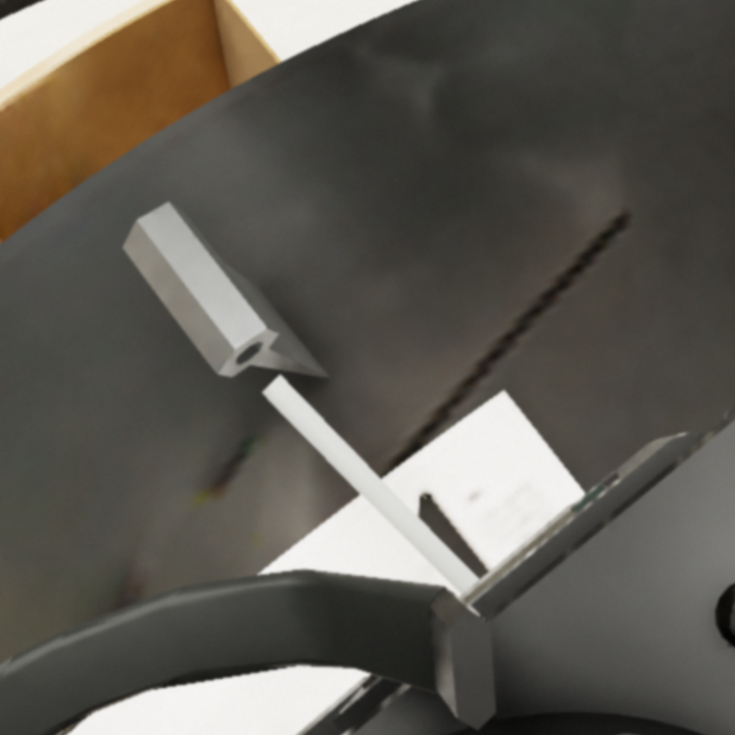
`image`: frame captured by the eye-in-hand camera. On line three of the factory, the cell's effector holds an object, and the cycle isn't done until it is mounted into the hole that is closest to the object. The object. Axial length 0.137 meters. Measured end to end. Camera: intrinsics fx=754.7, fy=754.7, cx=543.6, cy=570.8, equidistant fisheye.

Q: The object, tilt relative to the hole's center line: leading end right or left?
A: Left

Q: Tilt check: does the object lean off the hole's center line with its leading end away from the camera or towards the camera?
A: Towards

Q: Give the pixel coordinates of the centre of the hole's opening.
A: [248, 353]

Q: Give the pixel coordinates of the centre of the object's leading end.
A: [271, 383]

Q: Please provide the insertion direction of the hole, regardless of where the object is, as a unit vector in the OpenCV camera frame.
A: [-0.62, -0.77, -0.15]

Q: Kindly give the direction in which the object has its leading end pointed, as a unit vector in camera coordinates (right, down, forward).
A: [-0.62, -0.66, -0.43]

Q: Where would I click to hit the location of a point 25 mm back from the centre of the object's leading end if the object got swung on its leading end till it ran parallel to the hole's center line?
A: [358, 492]

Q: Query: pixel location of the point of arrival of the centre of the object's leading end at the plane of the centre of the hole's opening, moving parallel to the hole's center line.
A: [247, 353]
